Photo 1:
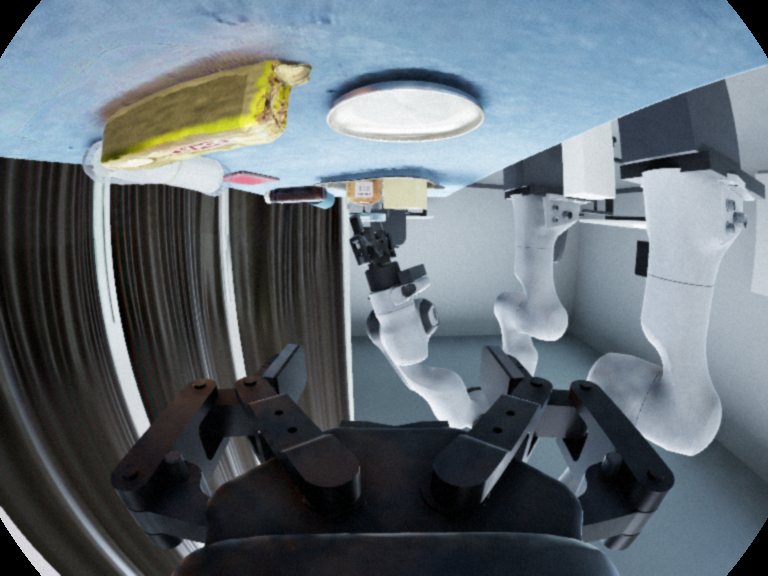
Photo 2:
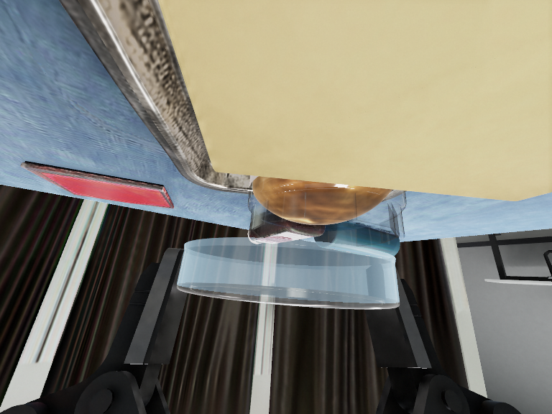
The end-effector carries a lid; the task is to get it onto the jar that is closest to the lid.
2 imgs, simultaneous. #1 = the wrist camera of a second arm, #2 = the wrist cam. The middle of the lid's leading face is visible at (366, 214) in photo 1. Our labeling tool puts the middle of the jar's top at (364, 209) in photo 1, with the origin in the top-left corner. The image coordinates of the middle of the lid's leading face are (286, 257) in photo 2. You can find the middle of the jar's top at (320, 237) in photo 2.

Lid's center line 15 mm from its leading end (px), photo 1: (366, 221)
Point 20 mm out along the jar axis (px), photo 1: (364, 217)
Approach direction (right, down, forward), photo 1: [-0.01, -0.98, -0.20]
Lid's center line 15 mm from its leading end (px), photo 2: (284, 294)
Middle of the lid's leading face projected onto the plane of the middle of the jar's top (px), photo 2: (287, 226)
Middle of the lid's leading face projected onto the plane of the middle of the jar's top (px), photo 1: (366, 208)
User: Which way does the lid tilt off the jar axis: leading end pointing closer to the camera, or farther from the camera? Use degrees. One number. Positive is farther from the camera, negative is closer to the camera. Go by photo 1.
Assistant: +1
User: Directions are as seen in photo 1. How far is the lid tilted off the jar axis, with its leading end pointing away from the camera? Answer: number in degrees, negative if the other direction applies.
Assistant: +1
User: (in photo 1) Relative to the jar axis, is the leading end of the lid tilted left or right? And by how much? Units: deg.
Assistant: Left, 1°
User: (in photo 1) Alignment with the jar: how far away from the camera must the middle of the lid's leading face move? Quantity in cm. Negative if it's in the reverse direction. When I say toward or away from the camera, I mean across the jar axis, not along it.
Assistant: +2.74
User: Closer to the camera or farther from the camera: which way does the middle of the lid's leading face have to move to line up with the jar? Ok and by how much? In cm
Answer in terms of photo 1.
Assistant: Farther, 2.74 cm
